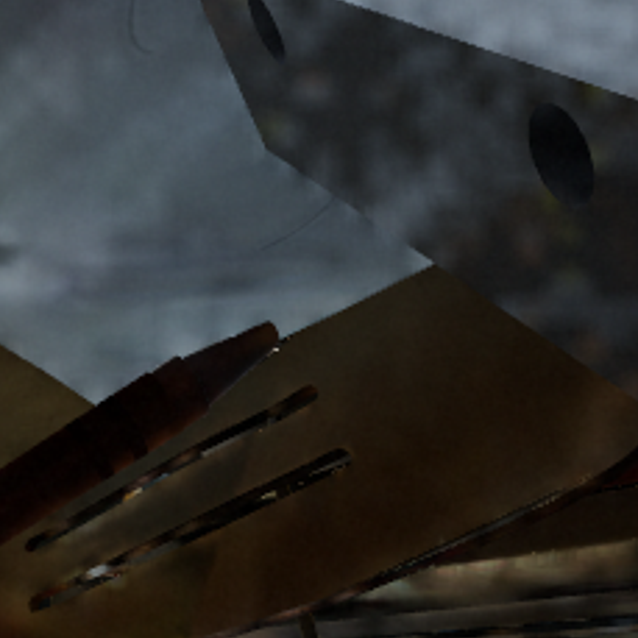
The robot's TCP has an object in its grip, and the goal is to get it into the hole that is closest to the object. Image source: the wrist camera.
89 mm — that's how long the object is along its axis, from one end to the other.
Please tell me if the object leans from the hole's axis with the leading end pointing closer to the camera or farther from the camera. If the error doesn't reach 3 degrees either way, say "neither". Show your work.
If it were straight, the object would be seen about 83° from end-on
It's seen about 71° from end-on
Its tail end leans 83 - 71 = 12° closer to the camera, so its leading end points farther from the camera
=> Farther
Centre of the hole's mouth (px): [560, 157]
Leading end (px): [274, 331]
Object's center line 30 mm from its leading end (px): [58, 471]
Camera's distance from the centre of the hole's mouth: 11.0 cm
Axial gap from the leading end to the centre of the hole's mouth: 28.6 mm
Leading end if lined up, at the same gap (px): [274, 332]
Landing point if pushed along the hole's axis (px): [561, 155]
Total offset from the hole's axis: 0.4 mm
